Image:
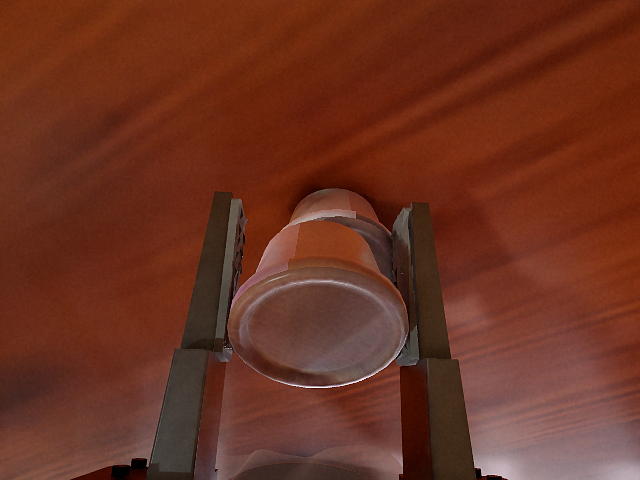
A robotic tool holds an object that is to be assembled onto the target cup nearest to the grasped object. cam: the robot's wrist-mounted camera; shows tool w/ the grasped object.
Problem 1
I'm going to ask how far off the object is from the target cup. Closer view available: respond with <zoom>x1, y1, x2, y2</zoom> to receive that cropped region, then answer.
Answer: <zoom>160, 140, 500, 480</zoom>
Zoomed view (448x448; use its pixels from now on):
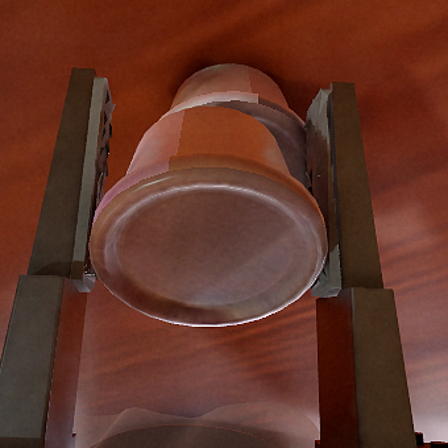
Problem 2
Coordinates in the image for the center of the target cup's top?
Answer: [230, 175]
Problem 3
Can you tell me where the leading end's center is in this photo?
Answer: [208, 162]
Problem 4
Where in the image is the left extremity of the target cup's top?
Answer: [141, 175]
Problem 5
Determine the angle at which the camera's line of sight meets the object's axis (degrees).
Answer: 41°
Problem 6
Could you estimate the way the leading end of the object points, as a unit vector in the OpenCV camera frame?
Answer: [0.00, -0.61, 0.79]
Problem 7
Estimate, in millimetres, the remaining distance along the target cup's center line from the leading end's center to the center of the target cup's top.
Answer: 8.1 mm
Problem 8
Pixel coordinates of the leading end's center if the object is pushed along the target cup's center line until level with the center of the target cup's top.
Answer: [209, 137]
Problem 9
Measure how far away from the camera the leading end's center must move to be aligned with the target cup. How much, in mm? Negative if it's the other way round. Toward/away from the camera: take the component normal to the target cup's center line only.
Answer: 11.2
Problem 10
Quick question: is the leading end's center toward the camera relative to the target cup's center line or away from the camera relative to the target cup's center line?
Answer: Toward
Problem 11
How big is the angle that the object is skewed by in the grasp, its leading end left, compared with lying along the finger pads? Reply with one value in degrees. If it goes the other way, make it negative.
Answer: 0
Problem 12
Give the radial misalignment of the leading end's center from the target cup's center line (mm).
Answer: 12.2 mm
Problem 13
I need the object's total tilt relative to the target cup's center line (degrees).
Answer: 1°
